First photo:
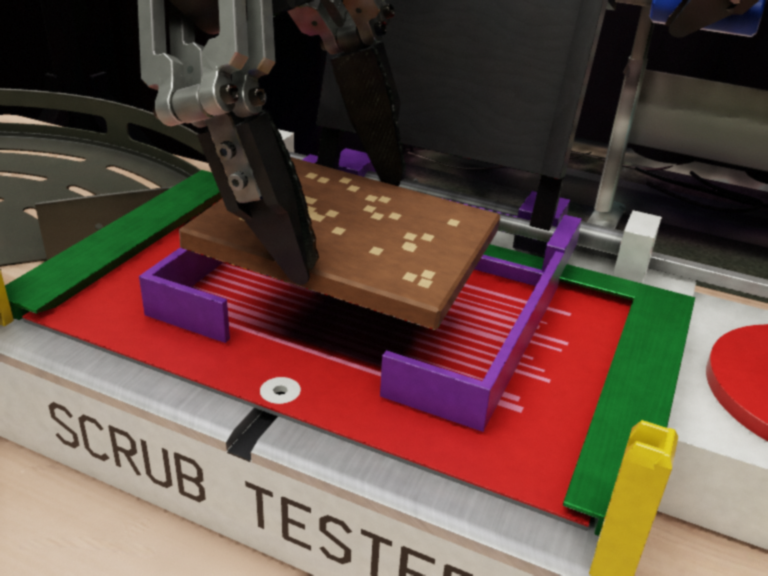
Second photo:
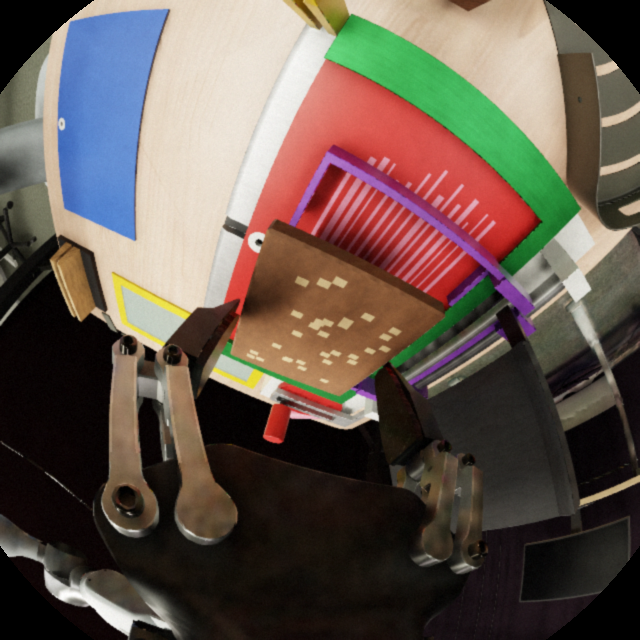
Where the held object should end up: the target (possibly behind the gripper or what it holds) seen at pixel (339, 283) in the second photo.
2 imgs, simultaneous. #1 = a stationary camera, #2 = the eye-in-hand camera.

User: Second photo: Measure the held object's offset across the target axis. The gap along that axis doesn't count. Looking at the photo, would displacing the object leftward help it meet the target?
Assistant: No

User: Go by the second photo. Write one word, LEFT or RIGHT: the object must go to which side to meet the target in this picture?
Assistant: RIGHT

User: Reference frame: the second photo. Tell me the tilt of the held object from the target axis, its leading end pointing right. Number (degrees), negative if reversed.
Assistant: 0

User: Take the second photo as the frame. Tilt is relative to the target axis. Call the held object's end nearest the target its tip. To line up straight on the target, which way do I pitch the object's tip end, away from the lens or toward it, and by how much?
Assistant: Away from the lens, 3°

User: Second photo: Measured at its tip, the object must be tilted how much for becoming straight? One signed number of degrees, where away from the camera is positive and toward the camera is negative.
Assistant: +3°

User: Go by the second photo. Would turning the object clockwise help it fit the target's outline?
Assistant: Yes.

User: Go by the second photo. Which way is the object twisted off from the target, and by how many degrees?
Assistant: Counterclockwise, 3°

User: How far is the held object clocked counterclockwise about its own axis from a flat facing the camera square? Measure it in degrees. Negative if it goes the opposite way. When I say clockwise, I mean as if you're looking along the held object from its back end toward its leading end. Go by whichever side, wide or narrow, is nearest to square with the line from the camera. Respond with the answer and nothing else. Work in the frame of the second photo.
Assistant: -14

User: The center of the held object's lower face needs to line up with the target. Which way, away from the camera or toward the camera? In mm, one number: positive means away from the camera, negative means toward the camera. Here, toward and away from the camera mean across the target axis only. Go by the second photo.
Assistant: 0.3
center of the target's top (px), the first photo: [348, 314]
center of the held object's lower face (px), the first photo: [347, 240]
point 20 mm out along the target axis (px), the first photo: [349, 275]
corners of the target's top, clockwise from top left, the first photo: [36, 322], [224, 197], [632, 307], [560, 516]
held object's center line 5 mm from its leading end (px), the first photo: [348, 229]
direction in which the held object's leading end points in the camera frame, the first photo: [-0.10, 0.83, 0.55]
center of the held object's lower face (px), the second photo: [318, 327]
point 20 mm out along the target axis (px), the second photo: [335, 304]
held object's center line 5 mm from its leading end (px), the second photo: [317, 334]
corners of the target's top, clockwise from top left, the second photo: [325, 58], [538, 217], [343, 386], [215, 330]
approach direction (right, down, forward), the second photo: [0.18, -0.71, 0.68]
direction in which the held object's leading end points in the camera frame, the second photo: [0.19, -0.75, 0.63]
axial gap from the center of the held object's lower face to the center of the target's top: 39.9 mm
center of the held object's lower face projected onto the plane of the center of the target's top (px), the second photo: [330, 280]
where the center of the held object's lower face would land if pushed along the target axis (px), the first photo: [345, 322]
